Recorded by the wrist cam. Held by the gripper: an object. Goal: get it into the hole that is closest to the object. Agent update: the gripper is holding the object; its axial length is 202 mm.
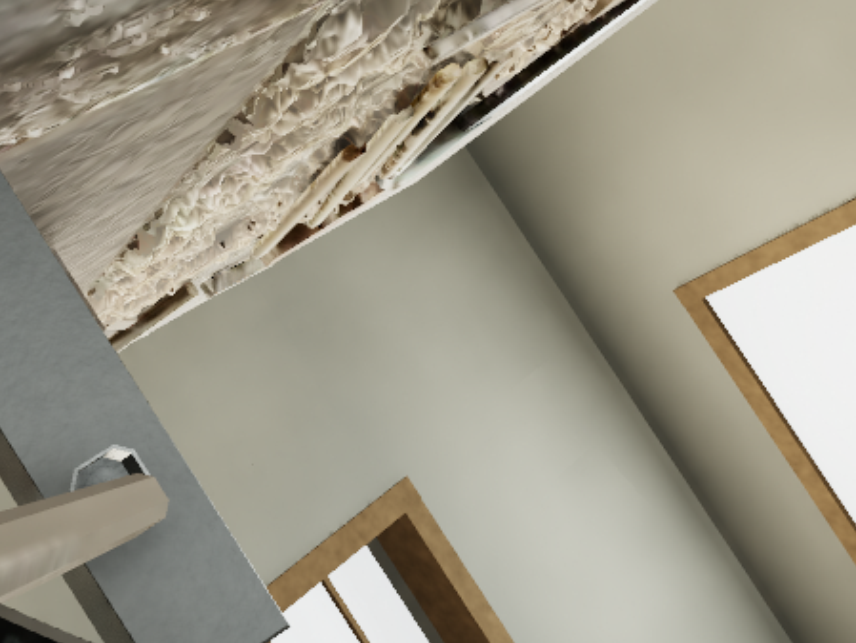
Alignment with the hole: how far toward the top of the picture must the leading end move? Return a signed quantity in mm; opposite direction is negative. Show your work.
Leading end at (135, 505), hole at (111, 484)
Gap along the axis ≈ 14.0 mm
Pushed straight in, it lands at (121, 512)
Its miss has a component of 27.5 px toward the bottom of the picture
Scale that way ≈ 5.78 px/mm
Offset = 27.5 / 5.78 = 4.8 mm
Final answer: +4.8
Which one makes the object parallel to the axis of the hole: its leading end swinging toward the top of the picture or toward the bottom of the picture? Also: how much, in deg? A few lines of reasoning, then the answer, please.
Leading end at (135, 505)
50 mm back along its center line: (41, 542)
If it were straight, that would be at (208, 471)
The difference has a component of 69.9 px toward the bottom of the picture
At about 8.15 px/mm, that's 69.9 / 8.15 = 8.6 mm
Its back end leans asin(8.6 / 50) = 10° that way, so its leading end points toward the top of the picture
Final answer: 10 deg down
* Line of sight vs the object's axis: 14 deg
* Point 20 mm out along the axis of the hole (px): (131, 471)
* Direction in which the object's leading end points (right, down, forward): [0.21, 0.01, 0.98]
